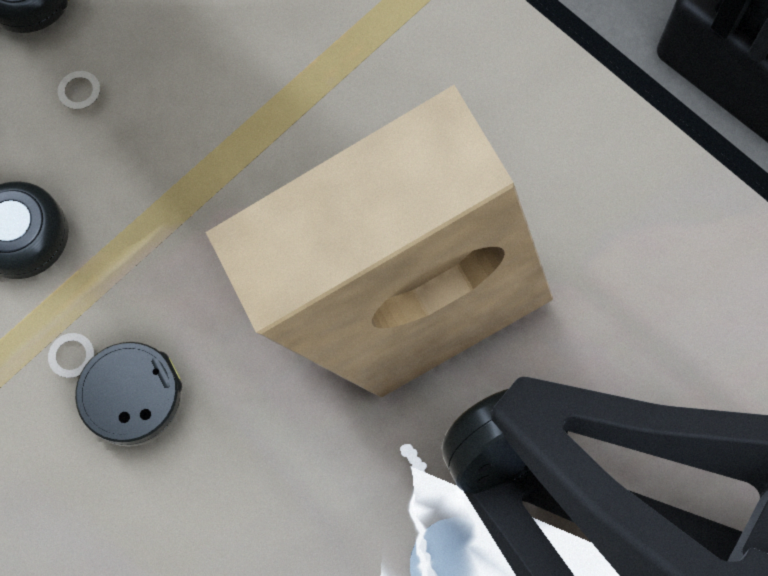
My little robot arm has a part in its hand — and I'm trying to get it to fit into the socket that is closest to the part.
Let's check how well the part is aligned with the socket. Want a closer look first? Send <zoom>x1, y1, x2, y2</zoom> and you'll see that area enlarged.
<zoom>230, 180, 610, 560</zoom>
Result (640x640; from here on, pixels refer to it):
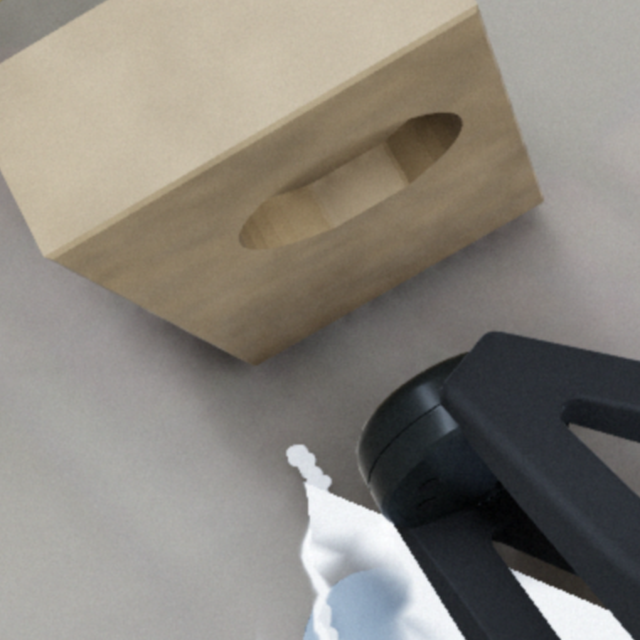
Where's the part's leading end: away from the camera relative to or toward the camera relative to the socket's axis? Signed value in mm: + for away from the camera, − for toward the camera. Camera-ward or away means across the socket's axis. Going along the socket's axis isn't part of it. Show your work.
Leading end at [436, 396], socket at [351, 183]
Gap along the axis ≈ 28.5 mm
Pushed straight in, it lands at [341, 226]
Its miss has a component of 33.0 px away from the camera
Scale that way ≈ 1.76 px/mm
Offset = 33.0 / 1.76 = 18.8 mm
Answer: 18.8
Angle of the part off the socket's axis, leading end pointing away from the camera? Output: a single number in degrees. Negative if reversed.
16
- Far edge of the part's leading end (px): [454, 426]
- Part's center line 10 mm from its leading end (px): [469, 452]
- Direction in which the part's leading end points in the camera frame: [-0.42, -0.73, 0.53]
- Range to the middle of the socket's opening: 25.9 cm
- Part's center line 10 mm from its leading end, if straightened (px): [470, 457]
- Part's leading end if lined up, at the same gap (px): [453, 363]
